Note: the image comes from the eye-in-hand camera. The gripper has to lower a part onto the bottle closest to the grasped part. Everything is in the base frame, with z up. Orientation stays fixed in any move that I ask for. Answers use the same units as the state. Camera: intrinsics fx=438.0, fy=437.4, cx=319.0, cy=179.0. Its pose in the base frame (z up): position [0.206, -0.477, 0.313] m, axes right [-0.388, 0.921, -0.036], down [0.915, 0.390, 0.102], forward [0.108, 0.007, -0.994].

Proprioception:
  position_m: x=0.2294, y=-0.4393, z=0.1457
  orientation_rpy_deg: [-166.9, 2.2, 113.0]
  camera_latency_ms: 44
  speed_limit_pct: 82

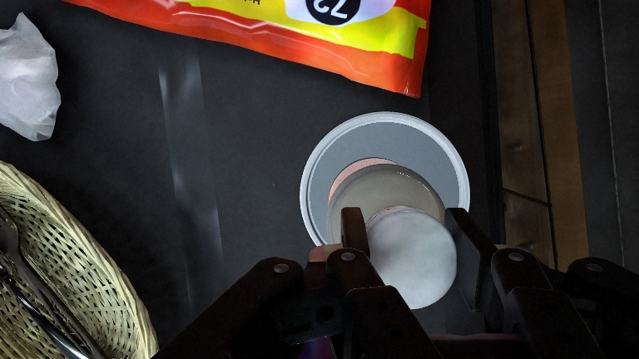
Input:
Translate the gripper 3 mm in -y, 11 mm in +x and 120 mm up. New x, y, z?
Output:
x=0.2404, y=-0.4423, z=0.2657

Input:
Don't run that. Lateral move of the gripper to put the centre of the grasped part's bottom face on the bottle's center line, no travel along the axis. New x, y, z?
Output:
x=0.2310, y=-0.4372, z=0.1457
